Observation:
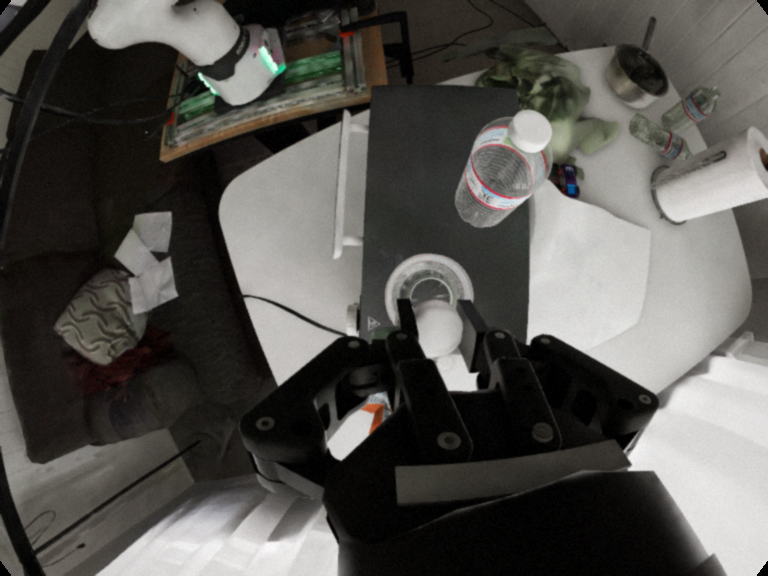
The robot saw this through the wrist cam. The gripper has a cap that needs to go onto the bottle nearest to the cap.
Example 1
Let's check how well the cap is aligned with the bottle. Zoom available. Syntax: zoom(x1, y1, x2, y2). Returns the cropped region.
zoom(340, 230, 490, 380)
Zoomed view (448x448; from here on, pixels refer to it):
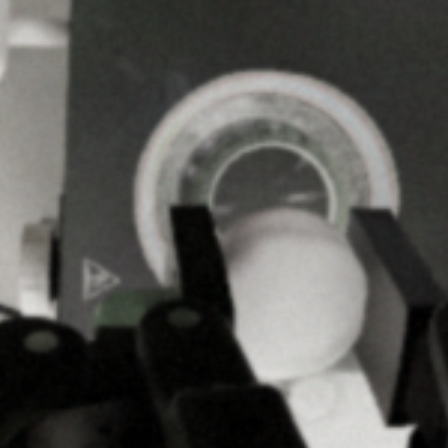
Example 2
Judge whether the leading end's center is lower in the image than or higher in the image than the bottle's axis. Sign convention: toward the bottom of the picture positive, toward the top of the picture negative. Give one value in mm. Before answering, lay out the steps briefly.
Leading end at [279, 282], bottle at [271, 205]
Gap along the axis ≈ 25.6 mm
Pushed straight on, it lands at [275, 269]
Its miss has a component of 63.8 px toward the bottom of the picture
Scale that way ≈ 5.06 px/mm
Offset = 63.8 / 5.06 = 12.6 mm
Final answer: 12.6
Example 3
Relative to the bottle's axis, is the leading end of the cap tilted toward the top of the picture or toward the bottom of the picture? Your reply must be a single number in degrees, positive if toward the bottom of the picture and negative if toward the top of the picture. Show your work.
Leading end at [279, 282]
10 mm back along its center line: [290, 306]
If it were straight, that would be at [281, 288]
The difference has a component of 17.9 px toward the bottom of the picture
At about 6.13 px/mm, that's 17.9 / 6.13 = 2.9 mm
Its tail end leans asin(2.9 / 10) = 17° that way, so its leading end points toward the top of the picture
Final answer: -17
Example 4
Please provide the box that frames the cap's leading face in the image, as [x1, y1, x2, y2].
[201, 207, 356, 353]
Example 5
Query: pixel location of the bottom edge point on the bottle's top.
[270, 276]
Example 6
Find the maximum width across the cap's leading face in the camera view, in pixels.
158 px
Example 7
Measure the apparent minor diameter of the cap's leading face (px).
142 px
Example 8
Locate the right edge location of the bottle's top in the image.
[342, 205]
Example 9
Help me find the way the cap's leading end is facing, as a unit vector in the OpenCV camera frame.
[-0.03, -0.28, 0.96]
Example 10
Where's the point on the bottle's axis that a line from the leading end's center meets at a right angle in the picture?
[274, 209]
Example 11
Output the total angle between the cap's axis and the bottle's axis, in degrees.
19 deg
